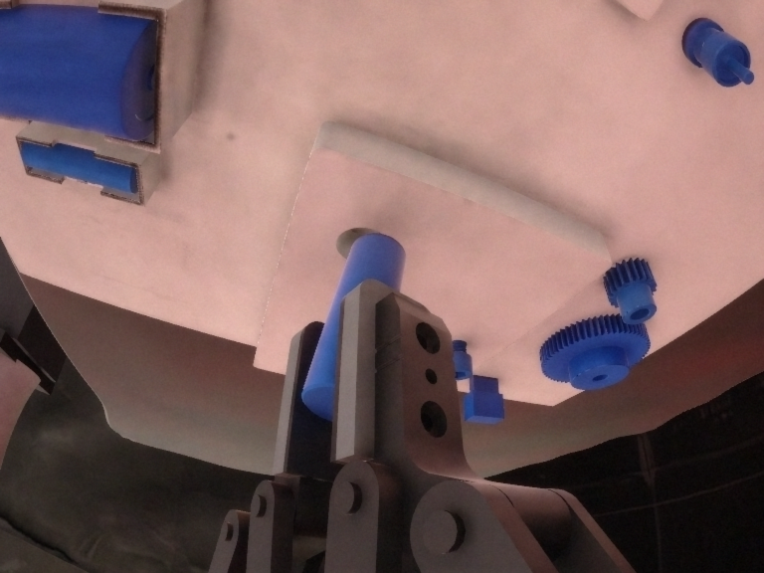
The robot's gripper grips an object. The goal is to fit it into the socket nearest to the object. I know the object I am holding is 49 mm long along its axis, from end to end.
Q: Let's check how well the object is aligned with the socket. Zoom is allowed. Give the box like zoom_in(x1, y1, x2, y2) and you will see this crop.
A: zoom_in(260, 150, 440, 330)
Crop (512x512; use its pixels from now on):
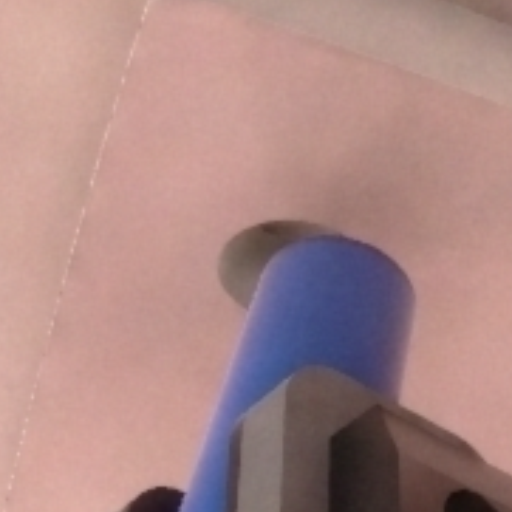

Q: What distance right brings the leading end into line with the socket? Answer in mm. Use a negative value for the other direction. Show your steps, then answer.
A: Leading end at (338, 297), socket at (294, 275)
Gap along the axis ≈ 8.8 mm
Pushed straight in, it lands at (343, 234)
Its miss has a component of 44.1 px right
Scale that way ≈ 9.28 px/mm
Offset = 44.1 / 9.28 = 4.8 mm
=> -4.8

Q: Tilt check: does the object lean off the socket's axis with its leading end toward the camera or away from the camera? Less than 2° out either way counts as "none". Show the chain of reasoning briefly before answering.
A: If it were straight, the object would be seen about 49° from end-on
It's seen about 40° from end-on
Its rear end leans 49 - 40 = 9° toward the camera, so its leading end points away from the camera
=> Away

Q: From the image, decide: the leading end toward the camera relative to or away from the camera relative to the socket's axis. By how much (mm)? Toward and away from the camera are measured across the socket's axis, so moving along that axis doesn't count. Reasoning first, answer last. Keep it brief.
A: Leading end at (338, 297), socket at (294, 275)
Gap along the axis ≈ 8.8 mm
Pushed straight in, it lands at (343, 234)
Its miss has a component of 45.9 px toward the camera
Scale that way ≈ 6.27 px/mm
Offset = 45.9 / 6.27 = 7.3 mm
=> 7.3 mm toward

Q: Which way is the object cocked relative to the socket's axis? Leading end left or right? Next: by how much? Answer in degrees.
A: 6° right

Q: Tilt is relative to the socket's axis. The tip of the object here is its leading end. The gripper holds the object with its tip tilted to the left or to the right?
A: The tip is tilted to the right.

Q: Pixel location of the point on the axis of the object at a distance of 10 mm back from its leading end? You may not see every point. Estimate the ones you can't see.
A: (320, 363)

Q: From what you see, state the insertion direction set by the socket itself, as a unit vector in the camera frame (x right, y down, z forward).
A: [0.06, -0.81, 0.59]

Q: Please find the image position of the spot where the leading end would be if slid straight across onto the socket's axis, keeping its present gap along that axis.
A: (287, 337)
